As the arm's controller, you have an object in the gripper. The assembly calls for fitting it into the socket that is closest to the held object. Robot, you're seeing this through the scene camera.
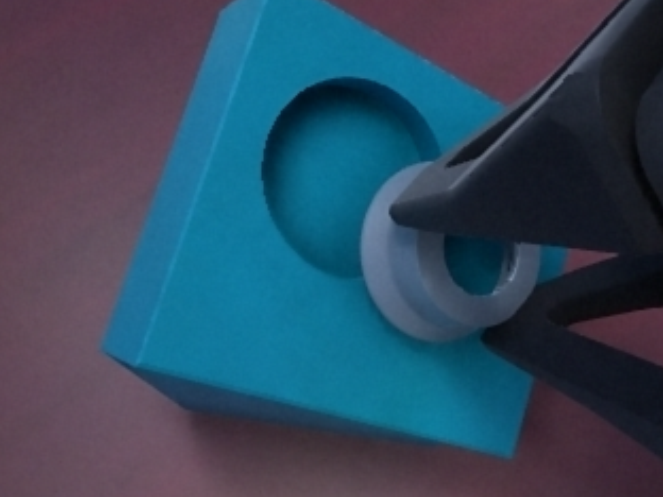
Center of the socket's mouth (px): [361, 179]
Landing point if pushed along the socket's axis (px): [431, 252]
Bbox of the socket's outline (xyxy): [262, 77, 445, 279]
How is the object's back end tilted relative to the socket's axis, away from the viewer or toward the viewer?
Away
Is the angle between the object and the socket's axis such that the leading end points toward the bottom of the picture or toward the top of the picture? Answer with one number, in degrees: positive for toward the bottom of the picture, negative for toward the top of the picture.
+2
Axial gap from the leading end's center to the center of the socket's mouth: 3 mm
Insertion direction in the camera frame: [-0.60, -0.04, 0.80]
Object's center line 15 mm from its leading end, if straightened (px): [480, 251]
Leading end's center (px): [439, 252]
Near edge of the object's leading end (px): [359, 261]
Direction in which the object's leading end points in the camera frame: [-0.63, 0.00, 0.78]
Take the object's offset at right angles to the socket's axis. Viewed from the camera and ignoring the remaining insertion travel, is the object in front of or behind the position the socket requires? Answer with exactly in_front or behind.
behind
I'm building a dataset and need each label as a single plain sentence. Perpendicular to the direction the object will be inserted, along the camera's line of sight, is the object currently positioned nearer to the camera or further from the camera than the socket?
It is positioned further from the camera.
